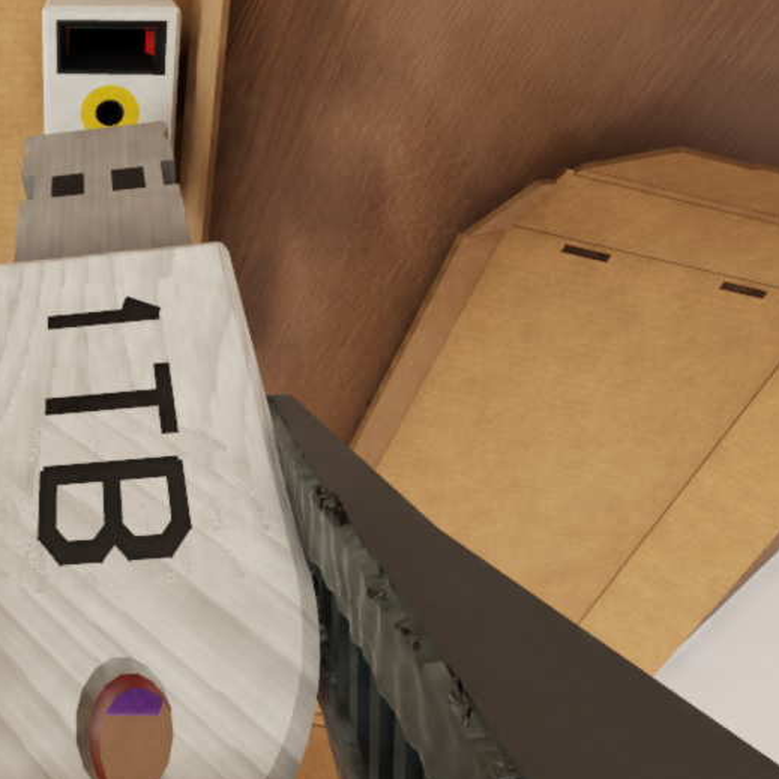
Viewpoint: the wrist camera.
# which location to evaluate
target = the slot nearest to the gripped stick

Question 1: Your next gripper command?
Swing the gripped stick's back end 20° closer to the camera, pivoting on its leading end. Turn it 8° clockwise, as seen from its back end. Move the gripped stick 5.8 mm right. Then guide it straight in.
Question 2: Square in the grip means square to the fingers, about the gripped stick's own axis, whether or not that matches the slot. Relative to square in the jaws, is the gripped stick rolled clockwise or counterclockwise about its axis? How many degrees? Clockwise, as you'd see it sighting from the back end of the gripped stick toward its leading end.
0°
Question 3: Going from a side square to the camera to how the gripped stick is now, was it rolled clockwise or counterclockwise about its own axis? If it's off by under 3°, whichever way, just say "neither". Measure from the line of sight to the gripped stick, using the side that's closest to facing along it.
Counterclockwise
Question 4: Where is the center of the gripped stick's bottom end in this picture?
[97, 144]
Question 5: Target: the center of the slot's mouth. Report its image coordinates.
[111, 47]
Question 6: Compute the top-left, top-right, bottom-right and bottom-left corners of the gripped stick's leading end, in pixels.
[25, 133], [165, 117], [167, 155], [35, 169]
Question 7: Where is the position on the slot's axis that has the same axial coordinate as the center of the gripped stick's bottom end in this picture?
[121, 145]
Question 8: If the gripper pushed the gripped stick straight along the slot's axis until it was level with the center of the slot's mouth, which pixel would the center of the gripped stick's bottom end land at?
[96, 47]
